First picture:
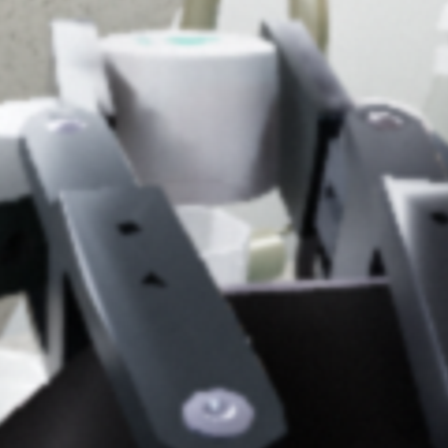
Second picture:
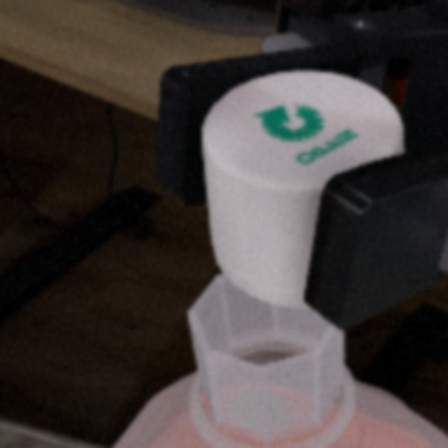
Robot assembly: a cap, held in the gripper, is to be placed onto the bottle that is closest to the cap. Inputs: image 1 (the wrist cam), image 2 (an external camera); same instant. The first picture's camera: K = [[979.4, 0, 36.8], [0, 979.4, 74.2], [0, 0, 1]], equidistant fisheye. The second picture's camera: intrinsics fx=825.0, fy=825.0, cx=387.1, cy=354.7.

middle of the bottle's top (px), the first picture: (178, 228)
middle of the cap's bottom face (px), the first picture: (182, 179)
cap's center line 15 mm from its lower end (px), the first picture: (185, 91)
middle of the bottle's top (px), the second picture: (266, 313)
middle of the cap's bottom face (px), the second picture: (311, 238)
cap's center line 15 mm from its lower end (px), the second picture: (306, 167)
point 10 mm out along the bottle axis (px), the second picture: (263, 270)
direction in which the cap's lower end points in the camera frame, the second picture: [-0.02, 0.63, 0.77]
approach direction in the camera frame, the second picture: [-0.05, 0.67, 0.74]
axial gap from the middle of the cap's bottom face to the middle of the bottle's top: 12.7 mm
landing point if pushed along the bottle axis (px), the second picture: (312, 293)
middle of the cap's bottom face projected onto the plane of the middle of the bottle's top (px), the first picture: (177, 249)
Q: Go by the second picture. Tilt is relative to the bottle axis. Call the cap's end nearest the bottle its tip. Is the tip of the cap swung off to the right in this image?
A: Yes.
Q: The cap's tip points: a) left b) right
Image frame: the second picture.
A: b
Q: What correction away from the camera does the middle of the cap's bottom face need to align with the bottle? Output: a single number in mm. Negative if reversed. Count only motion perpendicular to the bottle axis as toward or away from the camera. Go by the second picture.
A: -4.6
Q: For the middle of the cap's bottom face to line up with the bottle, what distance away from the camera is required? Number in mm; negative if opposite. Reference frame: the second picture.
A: -4.6
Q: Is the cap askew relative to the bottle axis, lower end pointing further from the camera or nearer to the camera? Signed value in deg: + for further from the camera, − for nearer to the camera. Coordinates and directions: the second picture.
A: +2.7
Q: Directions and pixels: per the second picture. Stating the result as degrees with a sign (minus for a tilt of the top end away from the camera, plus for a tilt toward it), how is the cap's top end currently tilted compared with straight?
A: +2.7°
